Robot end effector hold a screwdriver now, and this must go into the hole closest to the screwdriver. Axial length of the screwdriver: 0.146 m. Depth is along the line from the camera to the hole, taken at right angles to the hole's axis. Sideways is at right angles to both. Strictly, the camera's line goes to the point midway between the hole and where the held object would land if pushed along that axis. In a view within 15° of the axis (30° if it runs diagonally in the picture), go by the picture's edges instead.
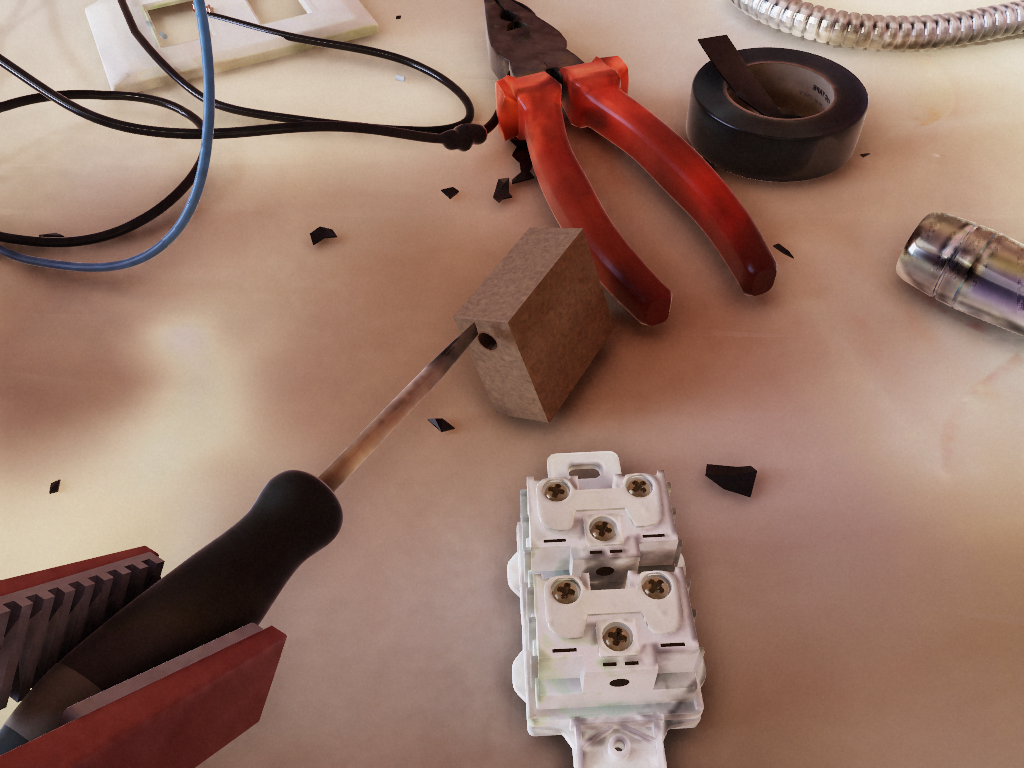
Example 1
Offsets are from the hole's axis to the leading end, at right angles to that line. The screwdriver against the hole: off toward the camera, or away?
toward the camera

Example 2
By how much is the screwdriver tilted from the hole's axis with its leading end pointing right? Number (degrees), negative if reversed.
3

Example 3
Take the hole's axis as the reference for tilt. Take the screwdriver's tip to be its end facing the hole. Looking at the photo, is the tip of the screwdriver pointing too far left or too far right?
It's pointing too far right.

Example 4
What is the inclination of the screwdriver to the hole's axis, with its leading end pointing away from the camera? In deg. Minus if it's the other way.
4

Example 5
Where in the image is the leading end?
(475, 328)

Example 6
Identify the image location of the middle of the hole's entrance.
(487, 341)

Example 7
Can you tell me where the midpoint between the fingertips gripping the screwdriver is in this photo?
(196, 633)

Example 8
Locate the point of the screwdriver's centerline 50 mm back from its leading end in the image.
(355, 453)

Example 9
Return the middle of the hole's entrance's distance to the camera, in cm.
23.1 cm

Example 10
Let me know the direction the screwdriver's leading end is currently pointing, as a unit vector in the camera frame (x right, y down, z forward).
[0.51, -0.60, 0.62]

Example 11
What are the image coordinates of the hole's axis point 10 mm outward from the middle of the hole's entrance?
(467, 366)

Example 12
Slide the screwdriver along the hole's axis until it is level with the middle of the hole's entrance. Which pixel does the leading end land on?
(481, 321)
